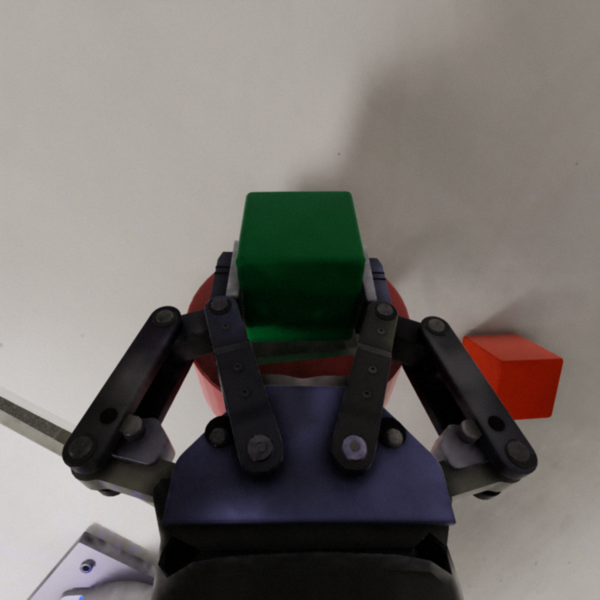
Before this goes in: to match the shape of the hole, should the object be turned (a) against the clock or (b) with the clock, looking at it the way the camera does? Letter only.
a
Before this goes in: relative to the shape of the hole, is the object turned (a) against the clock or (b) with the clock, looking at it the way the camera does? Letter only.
b
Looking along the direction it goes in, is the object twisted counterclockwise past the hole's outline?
No.
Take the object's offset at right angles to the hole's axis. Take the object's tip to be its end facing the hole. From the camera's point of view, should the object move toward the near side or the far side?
Toward the near side.
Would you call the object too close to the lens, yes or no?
No
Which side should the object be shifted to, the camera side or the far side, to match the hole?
The camera side, 4.4 mm.
